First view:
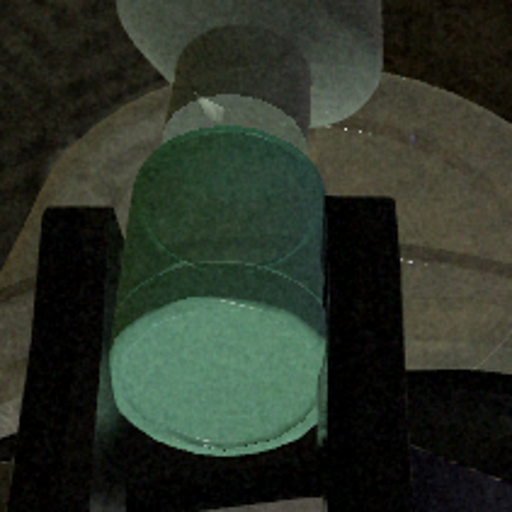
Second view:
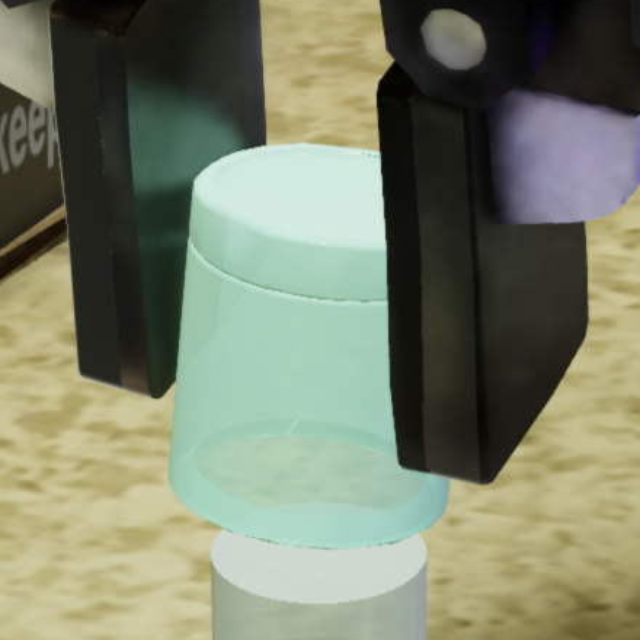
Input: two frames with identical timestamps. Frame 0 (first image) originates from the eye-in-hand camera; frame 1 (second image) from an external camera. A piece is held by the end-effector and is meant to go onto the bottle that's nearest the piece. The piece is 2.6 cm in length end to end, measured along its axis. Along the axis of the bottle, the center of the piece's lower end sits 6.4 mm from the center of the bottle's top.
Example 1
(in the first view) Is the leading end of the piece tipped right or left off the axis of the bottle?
Left
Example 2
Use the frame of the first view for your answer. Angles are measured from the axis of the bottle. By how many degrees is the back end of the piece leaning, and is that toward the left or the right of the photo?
3°, toward the right.
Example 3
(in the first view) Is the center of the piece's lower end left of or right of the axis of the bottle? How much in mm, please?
Right, 0.2 mm
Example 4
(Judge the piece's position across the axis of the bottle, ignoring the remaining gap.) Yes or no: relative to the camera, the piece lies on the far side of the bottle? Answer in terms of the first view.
Yes
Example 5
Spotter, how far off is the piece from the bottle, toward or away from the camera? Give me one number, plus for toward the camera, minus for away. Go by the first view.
-1.8 mm
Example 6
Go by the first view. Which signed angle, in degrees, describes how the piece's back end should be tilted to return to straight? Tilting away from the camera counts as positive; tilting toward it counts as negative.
+5°
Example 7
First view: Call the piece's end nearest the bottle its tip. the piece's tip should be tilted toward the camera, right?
yes
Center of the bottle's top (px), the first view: (234, 149)
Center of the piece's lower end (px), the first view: (229, 200)
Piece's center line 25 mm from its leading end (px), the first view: (222, 378)
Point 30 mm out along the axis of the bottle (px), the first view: (206, 368)
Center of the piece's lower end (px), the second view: (307, 490)
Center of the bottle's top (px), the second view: (318, 551)
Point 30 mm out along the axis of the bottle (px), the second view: (315, 210)
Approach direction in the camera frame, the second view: [0.02, 0.91, 0.42]
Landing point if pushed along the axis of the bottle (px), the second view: (308, 560)
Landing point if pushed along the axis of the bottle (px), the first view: (234, 160)
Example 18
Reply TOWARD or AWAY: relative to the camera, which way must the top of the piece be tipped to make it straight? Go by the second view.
TOWARD
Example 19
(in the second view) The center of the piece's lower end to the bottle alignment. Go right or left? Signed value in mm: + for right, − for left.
0.9
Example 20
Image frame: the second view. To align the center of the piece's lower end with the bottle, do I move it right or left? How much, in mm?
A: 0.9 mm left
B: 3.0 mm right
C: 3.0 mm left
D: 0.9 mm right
D
